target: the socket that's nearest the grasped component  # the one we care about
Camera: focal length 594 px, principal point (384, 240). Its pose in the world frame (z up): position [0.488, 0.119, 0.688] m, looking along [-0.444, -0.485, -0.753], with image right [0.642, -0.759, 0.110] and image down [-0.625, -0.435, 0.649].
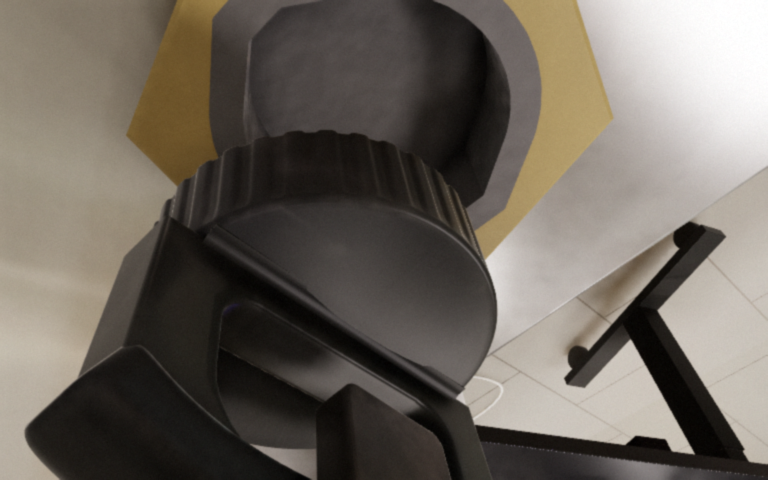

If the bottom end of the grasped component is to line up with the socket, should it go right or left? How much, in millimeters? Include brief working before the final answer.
Leading end at (317, 270), socket at (380, 127)
Gap along the axis ≈ 43.7 mm
Pushed straight in, it lands at (313, 160)
Its miss has a component of 70.1 px left
Scale that way ≈ 3.71 px/mm
Offset = 70.1 / 3.71 = 18.9 mm
So: right, 18.9 mm

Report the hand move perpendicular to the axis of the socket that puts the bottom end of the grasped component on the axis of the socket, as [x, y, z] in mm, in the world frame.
[18.8, -8.2, 0.0]

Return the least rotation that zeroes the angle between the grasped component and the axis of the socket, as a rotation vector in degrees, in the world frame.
[1, -3, 0]

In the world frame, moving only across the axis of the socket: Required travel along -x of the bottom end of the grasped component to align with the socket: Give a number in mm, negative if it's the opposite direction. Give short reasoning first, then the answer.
Move right ≈ 18.9 mm, along [0.69, -0.72, 0.00]
Move farther from the camera ≈ -8.0 mm, along [-0.72, -0.69, 0.00]
x: 18.9 × 0.69 + -8.0 × -0.72 = 18.8 mm
So: -18.8

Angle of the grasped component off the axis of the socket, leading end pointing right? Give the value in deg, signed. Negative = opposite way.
-1

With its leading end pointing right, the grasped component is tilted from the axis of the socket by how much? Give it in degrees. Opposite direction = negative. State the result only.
-1

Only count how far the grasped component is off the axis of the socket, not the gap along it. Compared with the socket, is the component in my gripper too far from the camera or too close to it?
It's too far from the camera.

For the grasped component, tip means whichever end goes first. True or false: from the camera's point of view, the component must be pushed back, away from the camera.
False

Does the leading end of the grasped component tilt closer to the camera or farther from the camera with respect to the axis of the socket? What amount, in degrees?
farther, 3 degrees

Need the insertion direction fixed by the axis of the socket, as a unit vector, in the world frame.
[0.00, 0.00, -1.00]
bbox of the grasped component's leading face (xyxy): [148, 127, 473, 376]
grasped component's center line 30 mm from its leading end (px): (324, 378)
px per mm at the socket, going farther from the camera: 3.3
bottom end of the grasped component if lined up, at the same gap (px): (401, 232)
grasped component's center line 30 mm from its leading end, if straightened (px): (321, 385)
